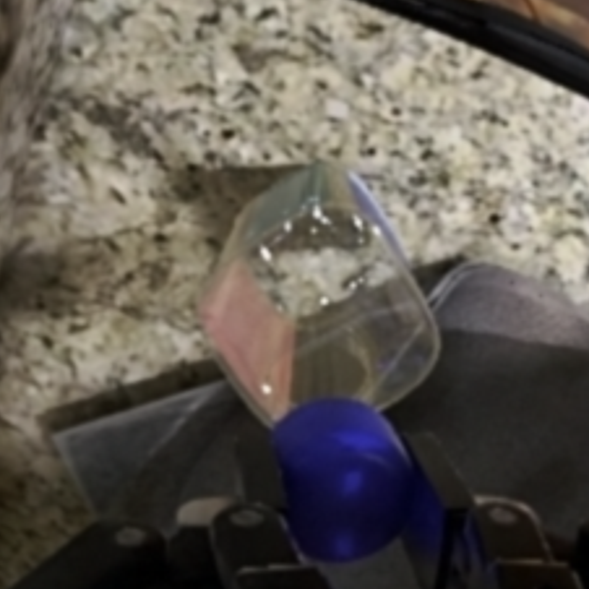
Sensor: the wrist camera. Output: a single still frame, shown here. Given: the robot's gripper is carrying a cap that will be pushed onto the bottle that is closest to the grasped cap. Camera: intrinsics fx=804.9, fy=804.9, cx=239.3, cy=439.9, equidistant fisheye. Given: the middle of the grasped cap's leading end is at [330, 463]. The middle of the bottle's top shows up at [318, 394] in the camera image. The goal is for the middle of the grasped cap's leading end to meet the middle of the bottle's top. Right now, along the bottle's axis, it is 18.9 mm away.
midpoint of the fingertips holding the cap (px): [332, 474]
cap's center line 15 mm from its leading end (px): [342, 496]
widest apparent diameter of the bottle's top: 108 px
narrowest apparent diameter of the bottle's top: 99 px
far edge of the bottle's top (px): [318, 442]
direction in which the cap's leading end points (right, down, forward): [-0.07, -0.42, 0.91]
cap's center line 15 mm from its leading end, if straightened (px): [330, 498]
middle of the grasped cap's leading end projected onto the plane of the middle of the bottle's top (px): [329, 426]
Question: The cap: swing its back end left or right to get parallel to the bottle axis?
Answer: left
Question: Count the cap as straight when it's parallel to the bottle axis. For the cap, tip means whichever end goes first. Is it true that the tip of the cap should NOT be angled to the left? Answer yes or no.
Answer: yes
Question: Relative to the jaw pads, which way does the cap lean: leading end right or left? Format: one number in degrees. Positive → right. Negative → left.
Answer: -2
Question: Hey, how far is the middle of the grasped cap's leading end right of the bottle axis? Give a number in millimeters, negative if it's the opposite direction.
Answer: 2.6
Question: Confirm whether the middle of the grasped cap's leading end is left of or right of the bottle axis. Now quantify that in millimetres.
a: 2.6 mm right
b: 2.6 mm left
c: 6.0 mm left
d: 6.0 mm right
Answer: a
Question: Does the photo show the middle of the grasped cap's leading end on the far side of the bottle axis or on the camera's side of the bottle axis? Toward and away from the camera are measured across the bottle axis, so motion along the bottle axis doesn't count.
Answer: far side
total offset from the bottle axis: 8.7 mm
